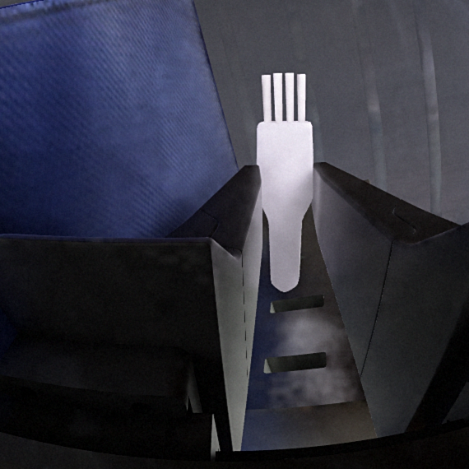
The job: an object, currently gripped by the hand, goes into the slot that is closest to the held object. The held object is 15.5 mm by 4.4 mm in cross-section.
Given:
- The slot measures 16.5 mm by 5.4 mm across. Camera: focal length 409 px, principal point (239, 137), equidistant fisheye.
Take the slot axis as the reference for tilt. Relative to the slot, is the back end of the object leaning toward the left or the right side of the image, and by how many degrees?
Toward the right side, 14 degrees

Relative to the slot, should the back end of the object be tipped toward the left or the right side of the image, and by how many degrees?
Toward the left side, 14 degrees

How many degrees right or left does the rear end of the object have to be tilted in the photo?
14° left.

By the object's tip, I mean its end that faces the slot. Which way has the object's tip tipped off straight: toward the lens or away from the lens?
Toward the lens, by 11°.

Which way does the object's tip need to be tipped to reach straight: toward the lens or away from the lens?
Away from the lens, by 11°.

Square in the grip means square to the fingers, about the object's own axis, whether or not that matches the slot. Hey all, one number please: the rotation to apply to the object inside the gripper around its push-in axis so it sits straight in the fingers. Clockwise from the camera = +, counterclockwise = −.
-11°

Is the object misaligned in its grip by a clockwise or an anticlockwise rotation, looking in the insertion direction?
Clockwise

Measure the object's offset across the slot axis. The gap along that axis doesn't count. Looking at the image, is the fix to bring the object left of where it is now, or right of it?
The fix is to bring it right.

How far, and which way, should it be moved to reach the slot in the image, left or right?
2.3 mm right

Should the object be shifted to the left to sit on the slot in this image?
No
